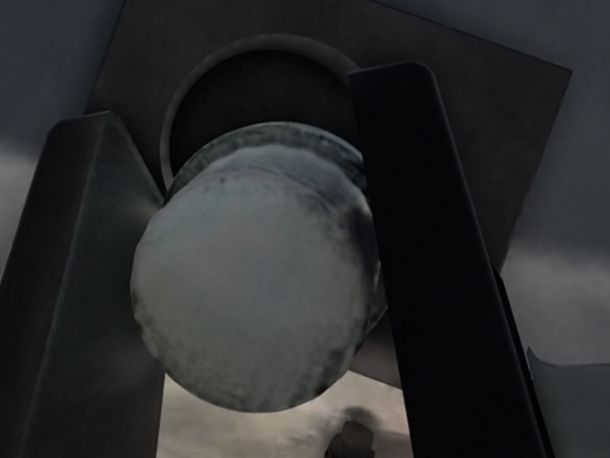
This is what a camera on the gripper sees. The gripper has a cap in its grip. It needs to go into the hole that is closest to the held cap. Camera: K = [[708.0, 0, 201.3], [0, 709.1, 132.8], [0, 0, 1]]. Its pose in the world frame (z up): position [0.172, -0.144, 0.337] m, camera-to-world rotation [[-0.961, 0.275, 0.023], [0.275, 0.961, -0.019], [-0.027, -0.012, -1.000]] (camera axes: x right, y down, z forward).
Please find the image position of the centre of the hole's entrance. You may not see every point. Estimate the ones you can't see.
(276, 150)
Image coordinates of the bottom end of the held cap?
(281, 234)
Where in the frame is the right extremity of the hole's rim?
(394, 150)
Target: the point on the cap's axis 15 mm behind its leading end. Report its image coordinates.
(262, 266)
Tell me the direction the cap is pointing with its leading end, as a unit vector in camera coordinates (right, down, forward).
[0.23, -0.06, 0.97]
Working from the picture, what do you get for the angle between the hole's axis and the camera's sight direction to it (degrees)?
5
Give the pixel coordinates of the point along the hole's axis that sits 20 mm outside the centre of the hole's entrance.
(294, 153)
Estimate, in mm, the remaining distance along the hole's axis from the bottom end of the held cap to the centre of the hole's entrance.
Can't tell exactly when looking along the axis: roughly 0 to 11 mm. A look from the side would settle it.
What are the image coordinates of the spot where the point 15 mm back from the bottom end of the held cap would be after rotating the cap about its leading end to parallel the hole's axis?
(295, 255)
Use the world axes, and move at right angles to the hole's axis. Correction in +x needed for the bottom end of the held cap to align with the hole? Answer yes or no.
No
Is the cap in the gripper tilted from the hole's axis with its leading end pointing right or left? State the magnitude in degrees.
12° right
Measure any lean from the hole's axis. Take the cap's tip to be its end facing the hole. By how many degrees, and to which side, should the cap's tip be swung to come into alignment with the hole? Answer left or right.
12 degrees, left
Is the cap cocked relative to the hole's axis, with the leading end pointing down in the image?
No
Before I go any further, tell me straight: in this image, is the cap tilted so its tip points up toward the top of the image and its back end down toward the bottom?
Yes
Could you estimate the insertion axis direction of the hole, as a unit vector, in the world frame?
[0.00, 0.00, -1.00]
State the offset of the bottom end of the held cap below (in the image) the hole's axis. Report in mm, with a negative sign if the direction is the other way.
9.3
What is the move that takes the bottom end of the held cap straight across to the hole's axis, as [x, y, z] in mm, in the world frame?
[-2.4, -9.0, 0.0]
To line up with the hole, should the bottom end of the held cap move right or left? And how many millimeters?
0.1 mm left
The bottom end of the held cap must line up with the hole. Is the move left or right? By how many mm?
0.1 mm left
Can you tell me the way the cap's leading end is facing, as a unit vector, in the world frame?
[-0.21, -0.01, -0.98]
